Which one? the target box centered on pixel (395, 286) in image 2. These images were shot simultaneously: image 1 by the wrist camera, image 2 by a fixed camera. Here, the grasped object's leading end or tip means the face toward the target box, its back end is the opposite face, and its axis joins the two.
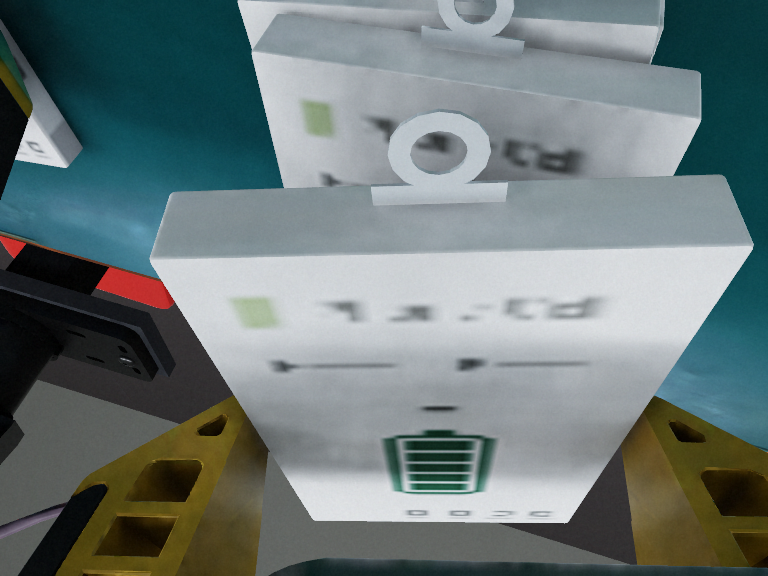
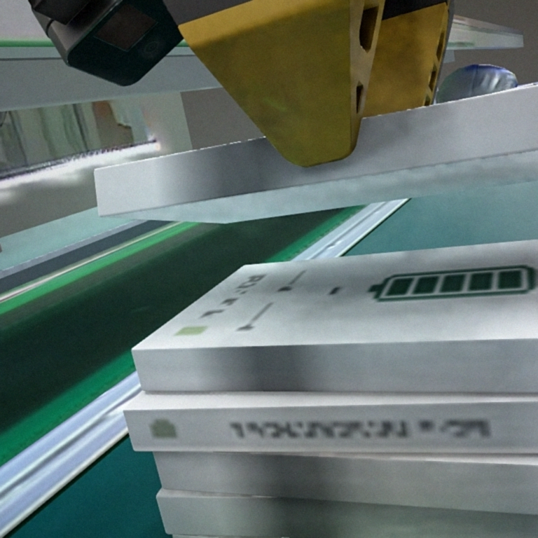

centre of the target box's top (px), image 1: (442, 297)
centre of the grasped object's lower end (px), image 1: (437, 388)
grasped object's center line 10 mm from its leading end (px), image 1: (438, 430)
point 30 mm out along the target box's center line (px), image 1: (413, 400)
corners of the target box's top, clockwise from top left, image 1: (246, 48), (706, 117), (546, 430), (327, 375)
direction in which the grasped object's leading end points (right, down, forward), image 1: [0.03, -0.82, 0.58]
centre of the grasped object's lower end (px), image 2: (373, 192)
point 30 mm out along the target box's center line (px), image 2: (380, 183)
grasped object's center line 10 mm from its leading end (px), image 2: (369, 157)
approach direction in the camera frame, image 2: [0.19, 0.95, 0.25]
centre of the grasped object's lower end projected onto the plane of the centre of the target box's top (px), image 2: (386, 282)
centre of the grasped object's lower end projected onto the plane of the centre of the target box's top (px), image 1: (462, 294)
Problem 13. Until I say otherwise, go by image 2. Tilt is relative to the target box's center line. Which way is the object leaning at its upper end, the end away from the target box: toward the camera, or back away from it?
Back away from it
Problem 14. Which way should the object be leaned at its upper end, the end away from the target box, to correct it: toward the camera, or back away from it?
Toward the camera
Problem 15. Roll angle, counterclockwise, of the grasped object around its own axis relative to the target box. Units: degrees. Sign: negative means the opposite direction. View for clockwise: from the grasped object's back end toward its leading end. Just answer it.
2
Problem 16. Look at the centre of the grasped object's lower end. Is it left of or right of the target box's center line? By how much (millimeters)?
left, 2 mm
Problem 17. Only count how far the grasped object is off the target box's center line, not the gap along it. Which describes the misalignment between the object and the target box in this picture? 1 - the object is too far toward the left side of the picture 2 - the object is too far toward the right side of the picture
1
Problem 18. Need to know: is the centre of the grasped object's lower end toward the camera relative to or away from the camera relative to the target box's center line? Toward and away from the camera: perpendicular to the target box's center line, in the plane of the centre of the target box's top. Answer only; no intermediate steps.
away
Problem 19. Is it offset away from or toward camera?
Away
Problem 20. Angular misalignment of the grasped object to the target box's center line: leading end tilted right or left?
left
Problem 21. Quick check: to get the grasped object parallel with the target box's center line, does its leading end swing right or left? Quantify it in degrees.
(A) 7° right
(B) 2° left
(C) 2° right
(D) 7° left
C
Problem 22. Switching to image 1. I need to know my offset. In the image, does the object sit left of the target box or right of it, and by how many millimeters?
Right of it, 5 mm
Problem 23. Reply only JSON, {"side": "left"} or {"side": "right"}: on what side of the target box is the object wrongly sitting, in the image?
{"side": "right"}
